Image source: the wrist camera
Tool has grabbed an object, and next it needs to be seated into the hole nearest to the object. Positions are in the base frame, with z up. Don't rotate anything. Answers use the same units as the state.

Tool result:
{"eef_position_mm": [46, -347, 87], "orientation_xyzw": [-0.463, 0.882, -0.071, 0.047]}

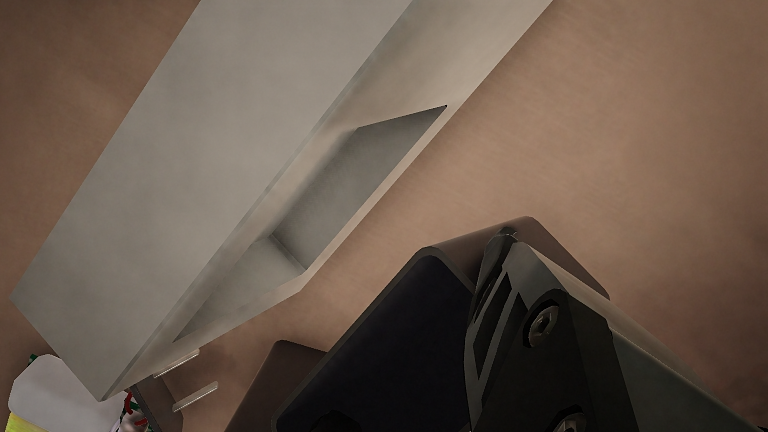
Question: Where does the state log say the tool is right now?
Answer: [46, -347, 87]
